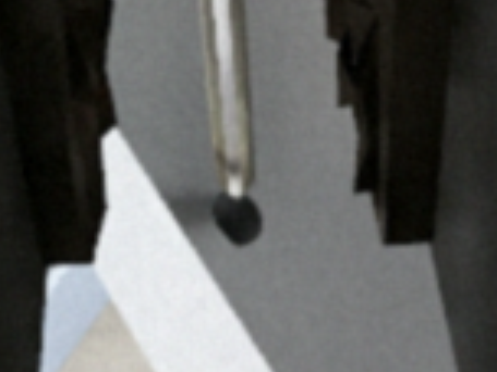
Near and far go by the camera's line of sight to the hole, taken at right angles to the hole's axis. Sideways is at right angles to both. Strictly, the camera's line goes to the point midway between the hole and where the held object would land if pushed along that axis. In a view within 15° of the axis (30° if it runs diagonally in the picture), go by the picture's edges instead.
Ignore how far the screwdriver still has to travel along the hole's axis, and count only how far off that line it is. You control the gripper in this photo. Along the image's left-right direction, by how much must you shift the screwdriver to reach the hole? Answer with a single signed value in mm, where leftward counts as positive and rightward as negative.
-1.1 mm
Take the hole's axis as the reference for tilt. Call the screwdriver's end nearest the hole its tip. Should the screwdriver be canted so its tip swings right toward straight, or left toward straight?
Left
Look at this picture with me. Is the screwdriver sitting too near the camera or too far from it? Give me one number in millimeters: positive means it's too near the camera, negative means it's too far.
-1.6 mm
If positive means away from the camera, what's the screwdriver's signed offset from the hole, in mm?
+1.6 mm
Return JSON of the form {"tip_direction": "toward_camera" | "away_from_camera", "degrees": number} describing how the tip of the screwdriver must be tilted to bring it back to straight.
{"tip_direction": "toward_camera", "degrees": 18}
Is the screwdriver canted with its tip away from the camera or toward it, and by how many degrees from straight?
Tip away from the camera, 18°
